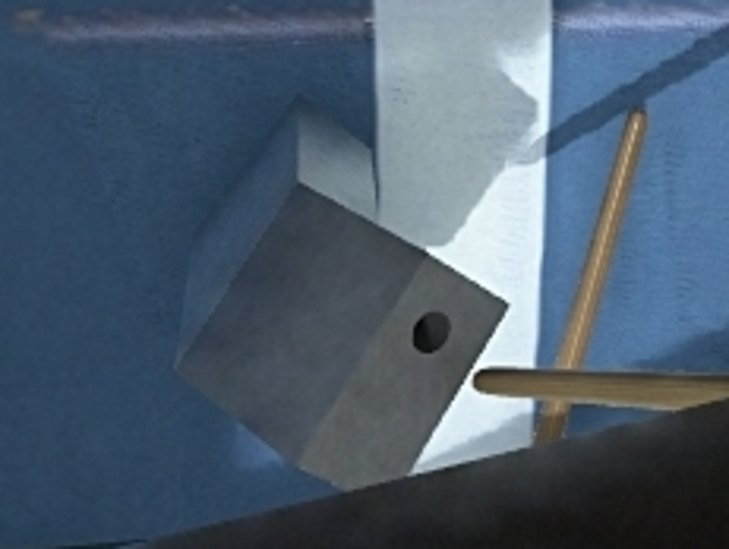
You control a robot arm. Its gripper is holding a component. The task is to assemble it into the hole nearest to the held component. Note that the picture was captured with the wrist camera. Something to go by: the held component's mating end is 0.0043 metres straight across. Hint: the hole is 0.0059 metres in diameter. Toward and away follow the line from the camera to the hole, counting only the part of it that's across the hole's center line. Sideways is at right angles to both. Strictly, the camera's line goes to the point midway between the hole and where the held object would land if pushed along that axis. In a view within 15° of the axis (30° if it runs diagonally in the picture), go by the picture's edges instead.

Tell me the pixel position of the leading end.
(478, 380)
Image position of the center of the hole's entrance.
(431, 332)
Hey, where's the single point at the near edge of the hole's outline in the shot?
(416, 322)
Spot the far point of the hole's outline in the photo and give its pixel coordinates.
(446, 341)
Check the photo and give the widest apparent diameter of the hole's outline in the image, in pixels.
46 px
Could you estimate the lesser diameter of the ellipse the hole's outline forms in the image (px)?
35 px
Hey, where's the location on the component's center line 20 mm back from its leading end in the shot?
(566, 385)
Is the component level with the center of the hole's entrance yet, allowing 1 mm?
Yes
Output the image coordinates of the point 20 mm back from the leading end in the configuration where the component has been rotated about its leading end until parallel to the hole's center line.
(560, 431)
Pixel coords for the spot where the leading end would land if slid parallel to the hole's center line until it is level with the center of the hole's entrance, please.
(476, 379)
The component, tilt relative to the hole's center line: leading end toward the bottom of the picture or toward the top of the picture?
Down
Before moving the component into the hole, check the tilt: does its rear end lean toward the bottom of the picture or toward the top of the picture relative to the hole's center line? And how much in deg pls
Up, 16 degrees
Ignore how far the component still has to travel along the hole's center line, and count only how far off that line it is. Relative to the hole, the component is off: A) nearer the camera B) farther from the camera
B
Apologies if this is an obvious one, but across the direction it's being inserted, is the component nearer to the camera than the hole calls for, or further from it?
further
